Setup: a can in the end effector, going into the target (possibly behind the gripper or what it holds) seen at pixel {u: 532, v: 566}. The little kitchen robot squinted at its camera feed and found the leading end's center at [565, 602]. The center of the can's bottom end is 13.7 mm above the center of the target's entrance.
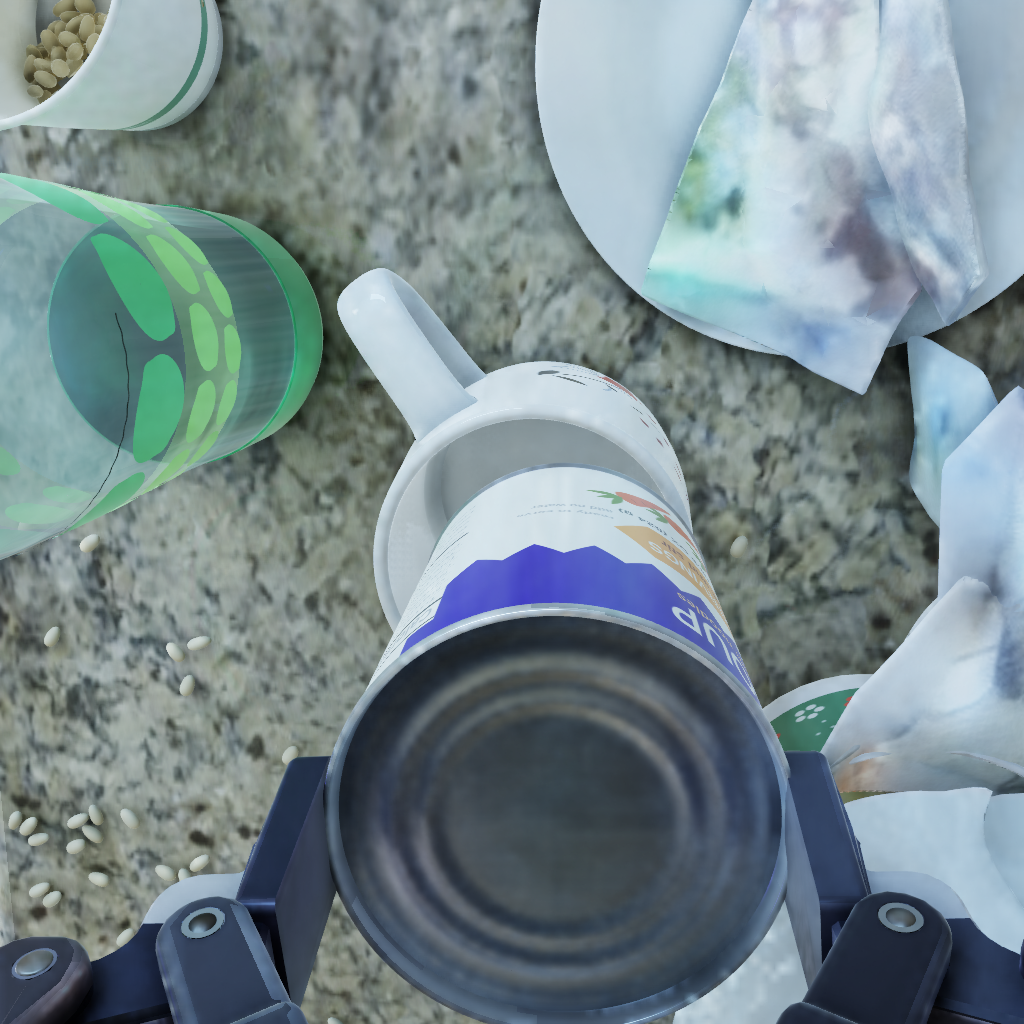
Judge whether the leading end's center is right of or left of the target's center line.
right

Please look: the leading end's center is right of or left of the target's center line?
right
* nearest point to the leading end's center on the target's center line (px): [529, 580]
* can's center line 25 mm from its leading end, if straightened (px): [564, 635]

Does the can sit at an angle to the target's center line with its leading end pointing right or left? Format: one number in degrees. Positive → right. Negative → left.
0

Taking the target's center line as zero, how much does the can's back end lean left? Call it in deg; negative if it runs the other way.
0
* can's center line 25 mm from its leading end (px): [564, 636]
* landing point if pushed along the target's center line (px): [566, 587]
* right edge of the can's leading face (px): [708, 619]
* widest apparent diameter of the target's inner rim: 299 px
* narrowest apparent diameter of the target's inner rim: 284 px
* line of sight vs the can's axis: 19 deg

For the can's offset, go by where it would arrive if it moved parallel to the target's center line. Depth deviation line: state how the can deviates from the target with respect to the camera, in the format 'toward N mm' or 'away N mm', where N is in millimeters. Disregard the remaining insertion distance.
away 4.8 mm

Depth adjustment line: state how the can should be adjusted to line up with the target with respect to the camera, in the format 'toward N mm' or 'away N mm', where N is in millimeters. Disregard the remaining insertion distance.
toward 4.8 mm

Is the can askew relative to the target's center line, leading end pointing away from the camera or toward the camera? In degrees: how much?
1 deg toward
